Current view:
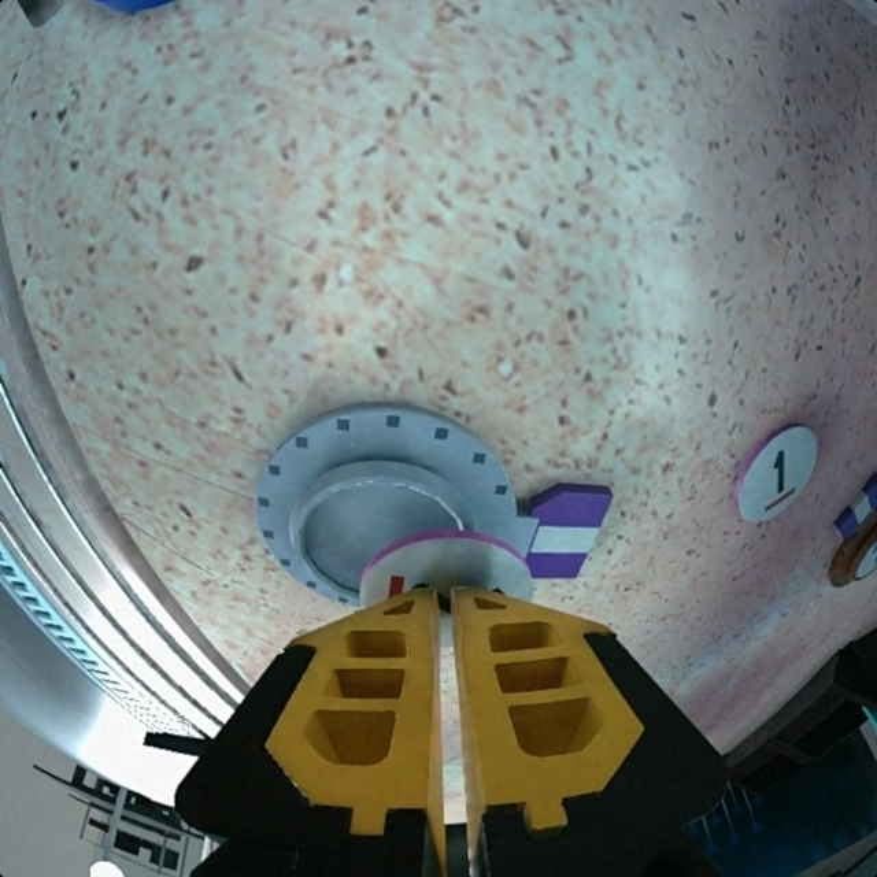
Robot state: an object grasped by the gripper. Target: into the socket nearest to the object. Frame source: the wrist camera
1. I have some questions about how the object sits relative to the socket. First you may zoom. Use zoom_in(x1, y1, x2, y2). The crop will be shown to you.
zoom_in(210, 270, 690, 750)
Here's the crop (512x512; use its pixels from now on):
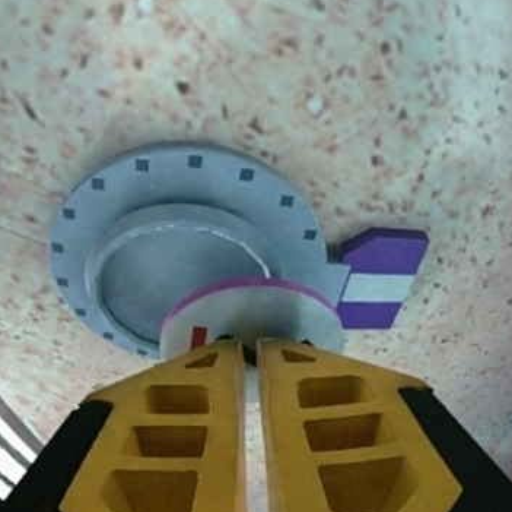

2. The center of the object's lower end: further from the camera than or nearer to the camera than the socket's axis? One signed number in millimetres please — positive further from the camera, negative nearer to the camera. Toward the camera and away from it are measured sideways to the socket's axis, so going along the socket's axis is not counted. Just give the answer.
1

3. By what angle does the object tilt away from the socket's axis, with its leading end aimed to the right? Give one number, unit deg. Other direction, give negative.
1

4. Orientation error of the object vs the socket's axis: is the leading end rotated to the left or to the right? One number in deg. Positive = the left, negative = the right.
-1

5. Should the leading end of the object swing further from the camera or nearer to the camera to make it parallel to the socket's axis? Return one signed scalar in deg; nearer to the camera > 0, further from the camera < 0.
0

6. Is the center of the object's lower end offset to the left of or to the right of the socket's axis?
Right

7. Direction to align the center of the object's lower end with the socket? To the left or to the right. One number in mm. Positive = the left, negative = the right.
16
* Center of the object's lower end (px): [252, 343]
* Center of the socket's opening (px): [183, 299]
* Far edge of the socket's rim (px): [188, 354]
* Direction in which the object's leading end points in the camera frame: [-0.04, -0.49, 0.87]
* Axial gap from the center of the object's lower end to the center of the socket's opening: 13 mm
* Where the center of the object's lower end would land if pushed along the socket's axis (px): [248, 301]
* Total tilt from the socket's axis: 1 degree
